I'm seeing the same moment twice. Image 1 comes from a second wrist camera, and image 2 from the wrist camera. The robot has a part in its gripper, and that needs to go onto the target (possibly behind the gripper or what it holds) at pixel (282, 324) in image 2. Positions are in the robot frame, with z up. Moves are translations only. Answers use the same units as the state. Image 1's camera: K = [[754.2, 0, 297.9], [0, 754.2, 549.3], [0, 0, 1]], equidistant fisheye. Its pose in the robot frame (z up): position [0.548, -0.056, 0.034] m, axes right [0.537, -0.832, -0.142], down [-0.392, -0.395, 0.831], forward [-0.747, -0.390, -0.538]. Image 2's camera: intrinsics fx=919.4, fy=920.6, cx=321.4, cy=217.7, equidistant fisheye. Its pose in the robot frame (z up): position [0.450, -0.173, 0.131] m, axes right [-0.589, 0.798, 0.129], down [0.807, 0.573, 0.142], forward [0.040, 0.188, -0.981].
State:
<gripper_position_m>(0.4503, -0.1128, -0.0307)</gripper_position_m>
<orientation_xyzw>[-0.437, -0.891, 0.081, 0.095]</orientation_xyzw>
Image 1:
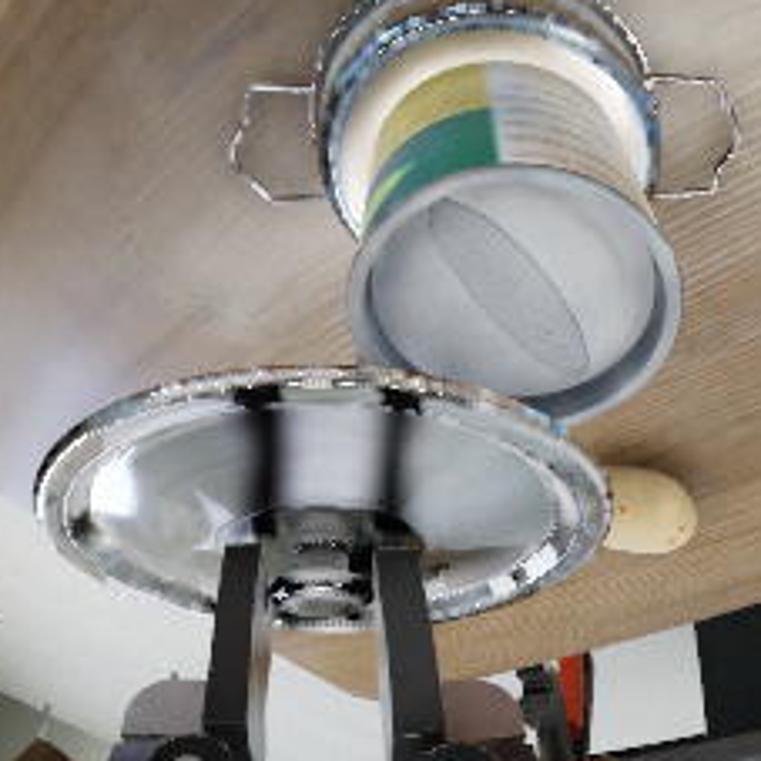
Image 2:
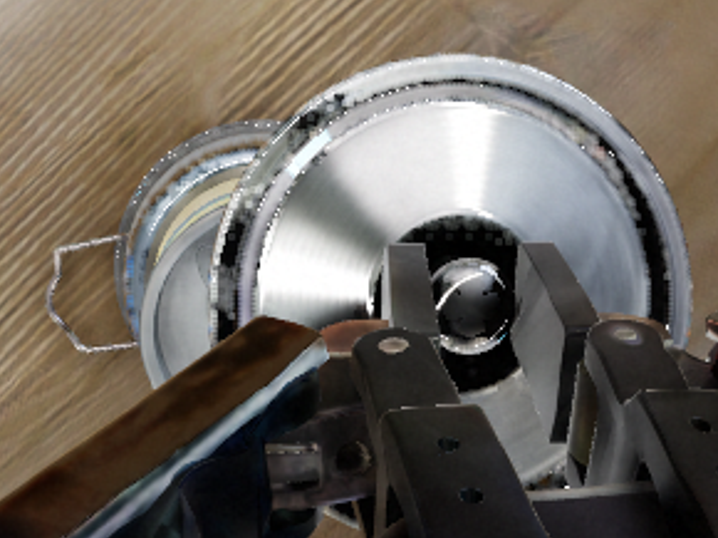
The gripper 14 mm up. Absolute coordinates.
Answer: (0.4503, -0.1128, -0.0167)
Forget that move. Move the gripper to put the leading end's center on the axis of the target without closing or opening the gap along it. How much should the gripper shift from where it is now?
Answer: (0.0300, -0.0167, 0.0000)
